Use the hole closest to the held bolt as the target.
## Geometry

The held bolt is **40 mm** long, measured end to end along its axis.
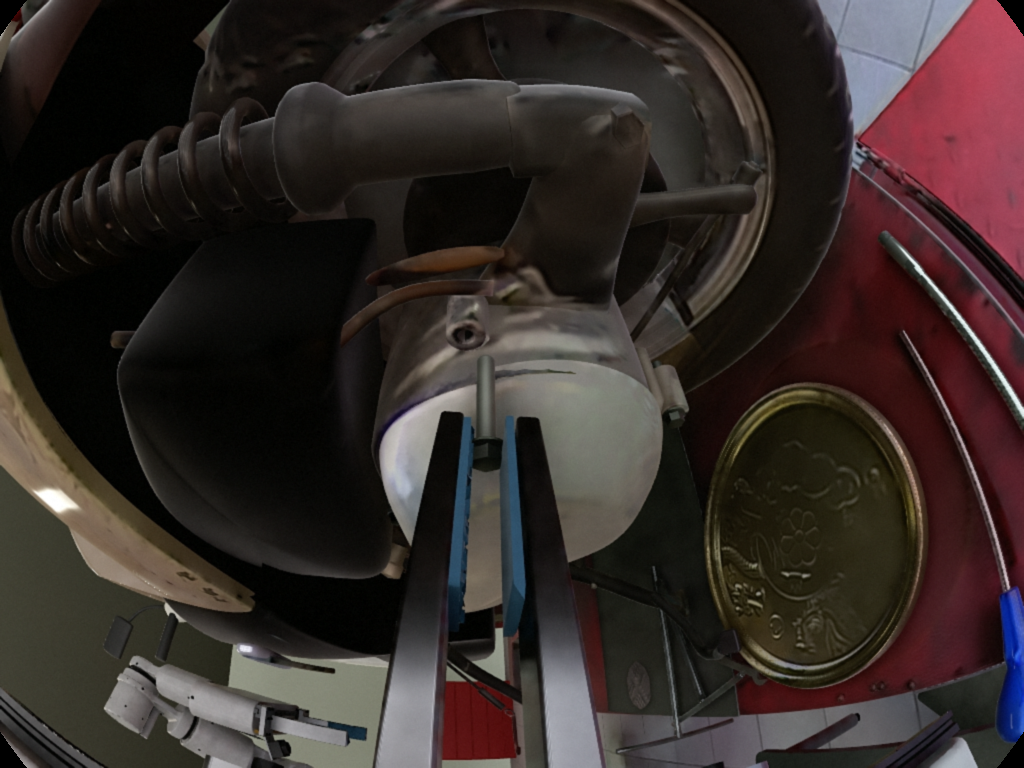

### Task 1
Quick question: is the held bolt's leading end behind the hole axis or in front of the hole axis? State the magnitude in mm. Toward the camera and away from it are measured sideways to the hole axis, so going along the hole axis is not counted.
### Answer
in front, 4.4 mm

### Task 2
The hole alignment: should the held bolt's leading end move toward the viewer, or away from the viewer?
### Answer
away
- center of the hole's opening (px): [465, 337]
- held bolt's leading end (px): [485, 360]
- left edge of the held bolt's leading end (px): [476, 360]
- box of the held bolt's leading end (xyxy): [476, 353, 494, 366]
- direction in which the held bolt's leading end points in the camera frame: [-0.04, -0.77, 0.64]
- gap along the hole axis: 15.6 mm
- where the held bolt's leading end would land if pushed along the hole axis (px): [485, 328]
